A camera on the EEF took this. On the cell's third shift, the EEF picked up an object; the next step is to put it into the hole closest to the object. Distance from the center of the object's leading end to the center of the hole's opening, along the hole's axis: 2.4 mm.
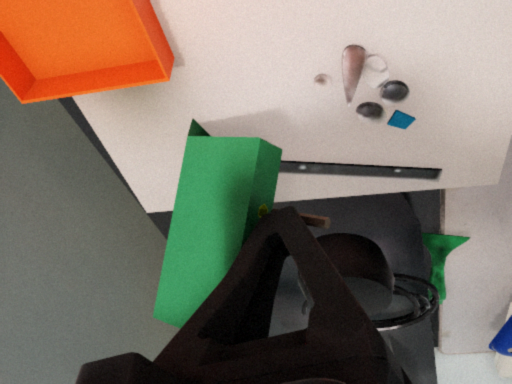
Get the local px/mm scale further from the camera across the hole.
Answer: 1.4
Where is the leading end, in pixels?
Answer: [273, 213]
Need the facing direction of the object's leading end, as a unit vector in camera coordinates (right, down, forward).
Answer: [-0.73, -0.10, 0.68]
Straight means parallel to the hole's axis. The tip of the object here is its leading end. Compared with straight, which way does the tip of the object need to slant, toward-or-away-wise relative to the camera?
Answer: Toward the camera
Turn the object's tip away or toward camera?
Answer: toward
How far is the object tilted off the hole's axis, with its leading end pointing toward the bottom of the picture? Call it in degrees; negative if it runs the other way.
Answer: -1
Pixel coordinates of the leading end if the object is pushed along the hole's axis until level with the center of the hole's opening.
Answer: [268, 213]
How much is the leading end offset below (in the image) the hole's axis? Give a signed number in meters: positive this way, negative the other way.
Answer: 0.0002
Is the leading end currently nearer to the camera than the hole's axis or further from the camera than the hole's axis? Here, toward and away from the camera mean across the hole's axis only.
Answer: Further
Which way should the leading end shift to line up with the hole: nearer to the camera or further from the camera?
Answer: Nearer
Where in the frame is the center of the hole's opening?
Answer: [263, 211]
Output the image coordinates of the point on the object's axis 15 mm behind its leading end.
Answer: [302, 218]
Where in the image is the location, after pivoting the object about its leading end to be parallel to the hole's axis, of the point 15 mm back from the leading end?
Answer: [304, 218]
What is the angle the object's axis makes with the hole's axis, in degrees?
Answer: 7
